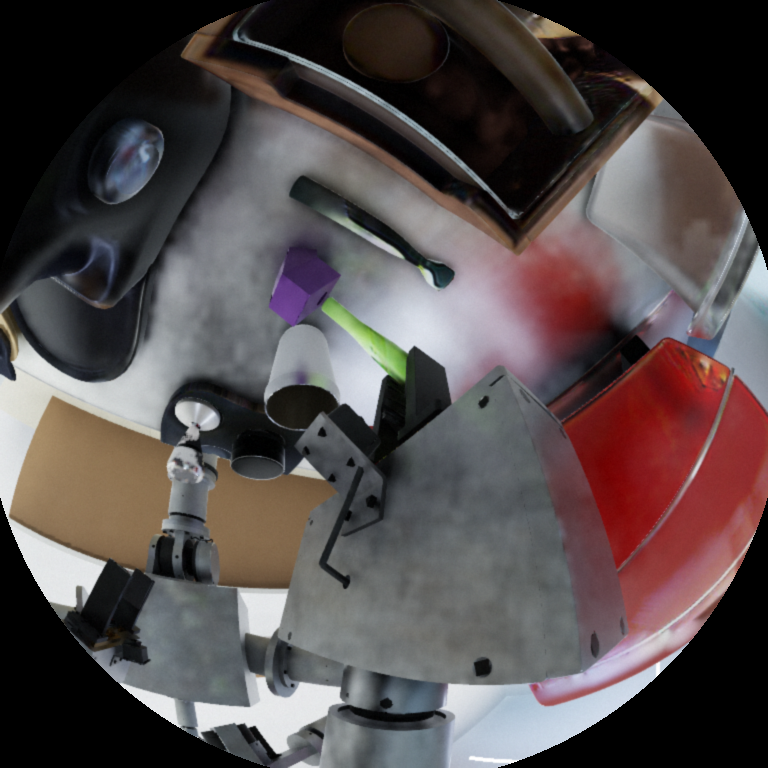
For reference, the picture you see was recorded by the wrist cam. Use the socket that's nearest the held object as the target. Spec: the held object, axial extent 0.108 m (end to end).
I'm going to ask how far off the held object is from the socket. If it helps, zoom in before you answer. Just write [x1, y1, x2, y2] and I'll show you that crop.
[300, 260, 400, 360]
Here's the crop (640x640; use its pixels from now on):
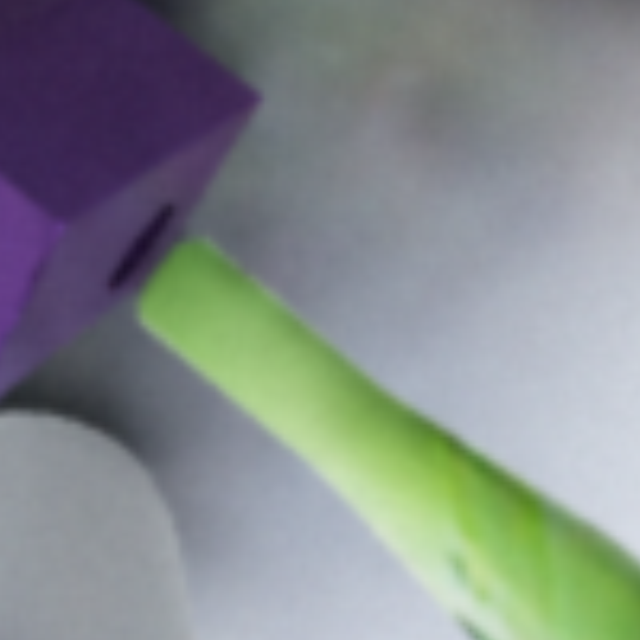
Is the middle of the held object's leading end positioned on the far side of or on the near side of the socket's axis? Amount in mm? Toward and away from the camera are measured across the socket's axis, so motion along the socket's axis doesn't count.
Unclear from this view: probably between 1 mm to the near side and 13 mm to the far side. A closer look or another angle would help.
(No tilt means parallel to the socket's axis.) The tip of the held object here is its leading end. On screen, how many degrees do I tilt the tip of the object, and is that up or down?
2°, down
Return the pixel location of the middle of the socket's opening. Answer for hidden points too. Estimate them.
(140, 248)
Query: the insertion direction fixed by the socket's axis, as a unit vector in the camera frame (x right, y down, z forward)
[-0.77, -0.61, -0.16]
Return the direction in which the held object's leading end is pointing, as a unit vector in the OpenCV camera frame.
[-0.76, -0.64, -0.16]
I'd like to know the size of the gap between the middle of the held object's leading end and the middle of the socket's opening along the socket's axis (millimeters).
2
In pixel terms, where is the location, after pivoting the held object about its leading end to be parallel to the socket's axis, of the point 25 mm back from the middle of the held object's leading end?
(336, 408)
